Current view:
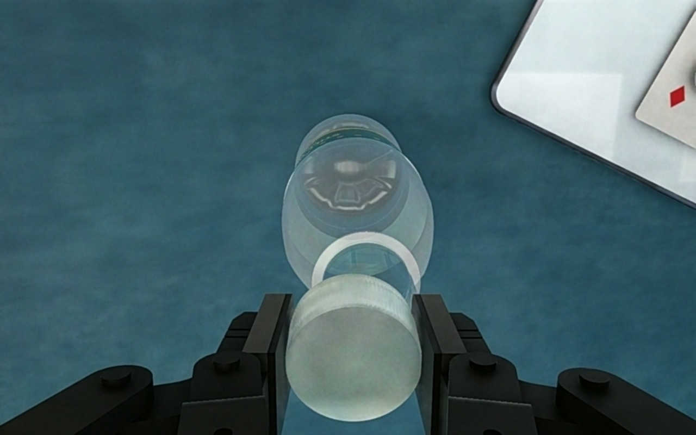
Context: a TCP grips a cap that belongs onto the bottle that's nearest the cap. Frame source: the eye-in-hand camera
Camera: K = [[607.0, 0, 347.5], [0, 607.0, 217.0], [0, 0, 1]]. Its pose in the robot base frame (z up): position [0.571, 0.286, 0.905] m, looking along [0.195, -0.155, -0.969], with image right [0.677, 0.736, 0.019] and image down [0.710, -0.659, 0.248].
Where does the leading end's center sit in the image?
(352, 328)
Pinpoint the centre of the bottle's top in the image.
(369, 307)
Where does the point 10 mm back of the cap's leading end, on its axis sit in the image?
(353, 350)
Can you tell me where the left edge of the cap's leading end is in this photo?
(291, 333)
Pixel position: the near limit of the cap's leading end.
(346, 273)
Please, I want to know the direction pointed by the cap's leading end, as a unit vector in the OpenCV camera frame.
[-0.01, -0.35, 0.94]
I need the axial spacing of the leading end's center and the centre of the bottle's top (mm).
6.1 mm
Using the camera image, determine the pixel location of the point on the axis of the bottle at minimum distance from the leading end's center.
(370, 317)
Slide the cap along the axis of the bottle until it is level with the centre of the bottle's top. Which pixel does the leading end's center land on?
(351, 318)
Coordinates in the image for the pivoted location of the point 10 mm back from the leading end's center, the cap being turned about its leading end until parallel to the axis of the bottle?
(353, 346)
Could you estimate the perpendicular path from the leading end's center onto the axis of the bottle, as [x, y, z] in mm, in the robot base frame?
[0.9, 5.3, 0.0]
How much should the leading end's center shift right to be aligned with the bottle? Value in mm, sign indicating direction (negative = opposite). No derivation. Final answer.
4.8
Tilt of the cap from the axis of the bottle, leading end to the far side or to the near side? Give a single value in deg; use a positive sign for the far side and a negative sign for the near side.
-6
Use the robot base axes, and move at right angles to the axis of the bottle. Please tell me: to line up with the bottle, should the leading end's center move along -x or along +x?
+x
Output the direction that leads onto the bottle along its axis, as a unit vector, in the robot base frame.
[0.00, 0.00, -1.00]
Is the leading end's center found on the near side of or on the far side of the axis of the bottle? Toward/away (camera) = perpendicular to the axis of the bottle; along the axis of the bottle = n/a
Far side
